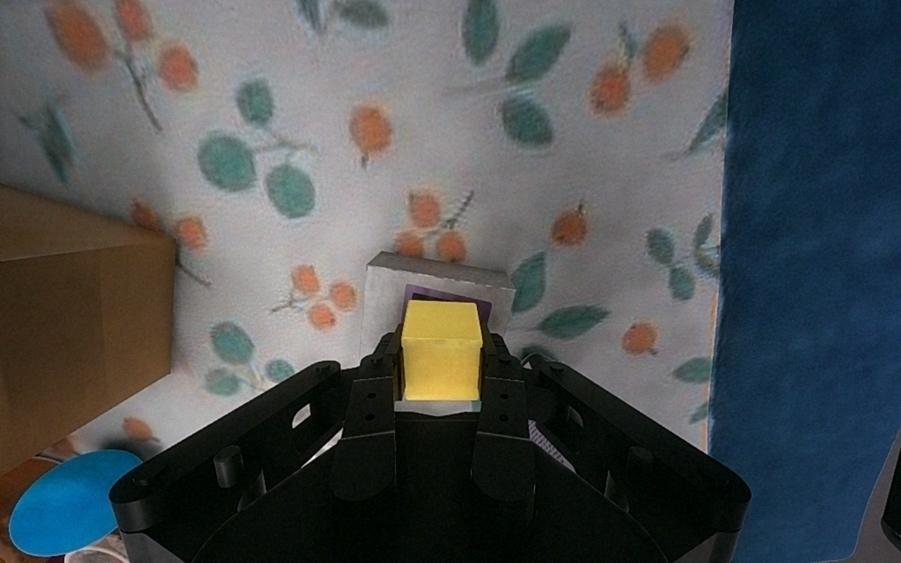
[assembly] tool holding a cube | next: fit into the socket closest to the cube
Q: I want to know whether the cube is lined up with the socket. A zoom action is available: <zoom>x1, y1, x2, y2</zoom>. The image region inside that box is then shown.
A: <zoom>390, 240, 560, 410</zoom>
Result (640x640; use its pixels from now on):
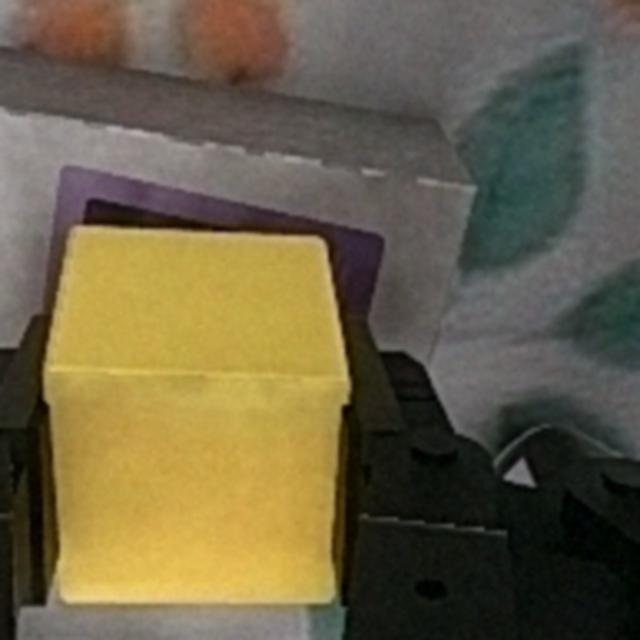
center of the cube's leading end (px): [200, 336]
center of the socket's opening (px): [199, 346]
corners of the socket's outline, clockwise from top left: [86, 198], [356, 243], [302, 482], [51, 443]
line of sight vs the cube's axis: 34.0°
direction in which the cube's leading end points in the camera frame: [-0.01, -0.42, 0.91]
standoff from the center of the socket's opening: 3.9 mm
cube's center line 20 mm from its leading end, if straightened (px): [194, 409]
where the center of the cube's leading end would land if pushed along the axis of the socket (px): [201, 324]
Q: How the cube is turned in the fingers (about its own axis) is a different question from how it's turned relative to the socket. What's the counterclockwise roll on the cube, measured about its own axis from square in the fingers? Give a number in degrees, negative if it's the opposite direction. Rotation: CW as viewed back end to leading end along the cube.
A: +1.0
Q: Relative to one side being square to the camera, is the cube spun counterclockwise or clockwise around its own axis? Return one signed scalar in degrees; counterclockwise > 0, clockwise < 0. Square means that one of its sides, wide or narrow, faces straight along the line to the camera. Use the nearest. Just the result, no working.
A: +2.4
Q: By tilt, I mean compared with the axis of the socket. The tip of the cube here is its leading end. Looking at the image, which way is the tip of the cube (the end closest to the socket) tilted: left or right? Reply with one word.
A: left
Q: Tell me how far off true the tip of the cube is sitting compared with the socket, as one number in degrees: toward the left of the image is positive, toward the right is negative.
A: 1.5°
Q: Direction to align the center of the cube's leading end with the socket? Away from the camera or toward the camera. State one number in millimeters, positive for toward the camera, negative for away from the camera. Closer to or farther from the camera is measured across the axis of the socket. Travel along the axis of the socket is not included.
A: -3.8
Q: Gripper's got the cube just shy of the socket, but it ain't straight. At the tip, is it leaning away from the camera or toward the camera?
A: Toward
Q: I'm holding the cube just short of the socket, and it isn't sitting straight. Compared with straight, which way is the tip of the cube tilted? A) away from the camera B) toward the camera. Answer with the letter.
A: B
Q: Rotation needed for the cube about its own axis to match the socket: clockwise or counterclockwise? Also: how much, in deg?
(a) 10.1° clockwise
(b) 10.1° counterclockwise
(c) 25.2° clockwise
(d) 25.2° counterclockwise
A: a
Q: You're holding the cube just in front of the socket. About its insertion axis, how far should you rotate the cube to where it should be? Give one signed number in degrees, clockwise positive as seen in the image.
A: +10.1°
